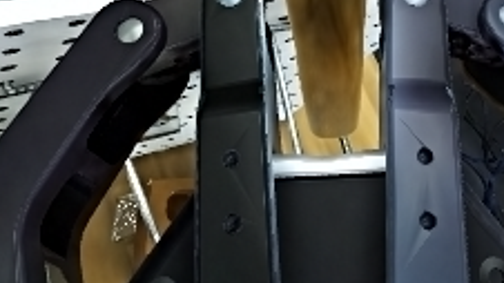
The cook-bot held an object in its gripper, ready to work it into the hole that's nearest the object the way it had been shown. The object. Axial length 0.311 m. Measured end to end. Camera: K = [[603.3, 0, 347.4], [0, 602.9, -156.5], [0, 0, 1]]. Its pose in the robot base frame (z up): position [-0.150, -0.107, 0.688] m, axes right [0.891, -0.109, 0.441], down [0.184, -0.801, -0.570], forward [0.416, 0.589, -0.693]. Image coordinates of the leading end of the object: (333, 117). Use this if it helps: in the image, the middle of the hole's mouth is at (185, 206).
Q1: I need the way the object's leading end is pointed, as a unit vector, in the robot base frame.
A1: [0.44, -0.04, -0.90]

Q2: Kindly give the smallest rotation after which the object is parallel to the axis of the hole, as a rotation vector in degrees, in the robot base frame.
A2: [3, 26, 0]

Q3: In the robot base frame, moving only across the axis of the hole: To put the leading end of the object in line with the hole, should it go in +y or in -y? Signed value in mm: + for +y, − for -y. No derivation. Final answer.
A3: 0.1

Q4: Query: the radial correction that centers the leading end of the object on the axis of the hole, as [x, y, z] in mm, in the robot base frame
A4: [-0.3, 0.1, 0.0]

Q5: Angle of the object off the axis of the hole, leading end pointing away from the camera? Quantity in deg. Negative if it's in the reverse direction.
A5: 23

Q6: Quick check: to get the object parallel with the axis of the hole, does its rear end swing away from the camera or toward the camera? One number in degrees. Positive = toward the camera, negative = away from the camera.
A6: -23

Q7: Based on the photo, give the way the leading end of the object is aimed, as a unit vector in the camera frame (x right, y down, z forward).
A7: [0.00, 0.63, 0.78]

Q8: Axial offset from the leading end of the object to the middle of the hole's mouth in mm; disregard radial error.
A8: Hard to tell from this far: roughly 299 to 366 mm. A closer look would settle it.

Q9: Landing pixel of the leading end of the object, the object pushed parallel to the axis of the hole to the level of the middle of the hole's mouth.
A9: (185, 206)
